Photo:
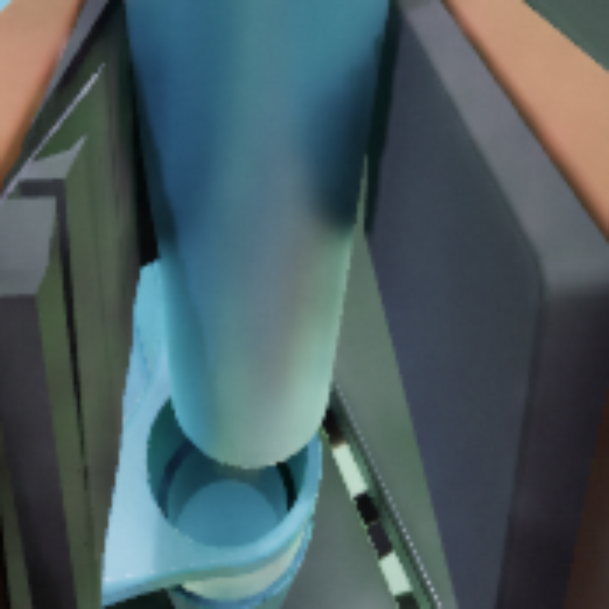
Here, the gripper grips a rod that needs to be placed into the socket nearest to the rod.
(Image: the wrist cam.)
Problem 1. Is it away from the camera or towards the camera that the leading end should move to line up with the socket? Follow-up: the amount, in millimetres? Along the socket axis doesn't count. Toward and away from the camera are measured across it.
1.8 mm towards

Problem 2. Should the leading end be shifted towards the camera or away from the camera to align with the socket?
Towards

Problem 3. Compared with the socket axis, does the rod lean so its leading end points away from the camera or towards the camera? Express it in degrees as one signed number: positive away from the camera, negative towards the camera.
-6

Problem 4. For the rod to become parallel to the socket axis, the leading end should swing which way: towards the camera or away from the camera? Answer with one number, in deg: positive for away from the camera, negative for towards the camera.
6

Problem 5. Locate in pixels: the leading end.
(249, 389)

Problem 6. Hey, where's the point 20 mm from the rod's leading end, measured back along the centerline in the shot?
(251, 280)

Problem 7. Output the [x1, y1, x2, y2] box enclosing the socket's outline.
[146, 370, 305, 546]

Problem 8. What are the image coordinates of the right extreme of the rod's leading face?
(327, 390)

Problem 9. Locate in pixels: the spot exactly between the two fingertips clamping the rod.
(259, 108)

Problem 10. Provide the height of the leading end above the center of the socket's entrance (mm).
12.8

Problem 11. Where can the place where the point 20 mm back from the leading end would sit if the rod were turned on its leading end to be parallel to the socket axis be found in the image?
(252, 299)

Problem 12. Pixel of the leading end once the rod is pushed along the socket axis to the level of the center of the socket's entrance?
(248, 435)

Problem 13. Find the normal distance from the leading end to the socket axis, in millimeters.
3.2
